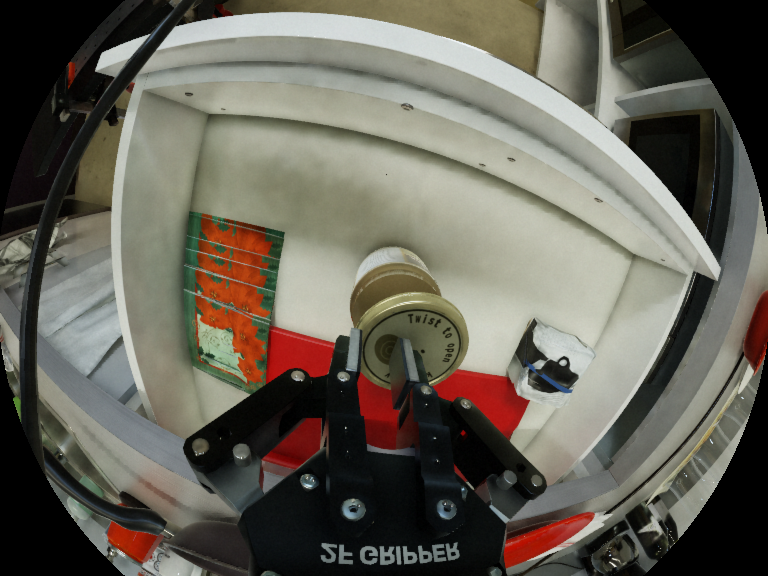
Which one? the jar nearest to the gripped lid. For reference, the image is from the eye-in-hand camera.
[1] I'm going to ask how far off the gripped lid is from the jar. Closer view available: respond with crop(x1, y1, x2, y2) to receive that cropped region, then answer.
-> crop(290, 220, 500, 430)
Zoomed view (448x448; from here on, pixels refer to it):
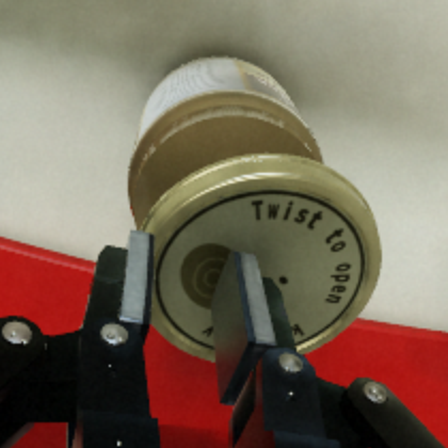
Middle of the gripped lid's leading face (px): (258, 263)
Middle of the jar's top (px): (230, 209)
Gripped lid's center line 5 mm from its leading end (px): (260, 274)
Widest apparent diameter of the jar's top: 194 px
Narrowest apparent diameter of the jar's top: 174 px
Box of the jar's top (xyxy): [132, 115, 326, 290]
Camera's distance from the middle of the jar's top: 19.3 cm
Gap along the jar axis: 30.1 mm
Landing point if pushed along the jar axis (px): (248, 217)
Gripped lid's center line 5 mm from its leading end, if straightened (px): (260, 272)

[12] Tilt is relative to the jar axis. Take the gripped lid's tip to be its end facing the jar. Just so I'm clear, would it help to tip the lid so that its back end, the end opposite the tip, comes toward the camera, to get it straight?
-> Yes

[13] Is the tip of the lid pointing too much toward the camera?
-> Yes

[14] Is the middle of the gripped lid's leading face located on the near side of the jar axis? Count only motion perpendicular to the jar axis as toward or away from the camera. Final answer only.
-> No

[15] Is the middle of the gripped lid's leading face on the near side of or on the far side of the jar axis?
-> Far side

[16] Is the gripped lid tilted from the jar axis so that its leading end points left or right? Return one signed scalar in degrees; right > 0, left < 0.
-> 0
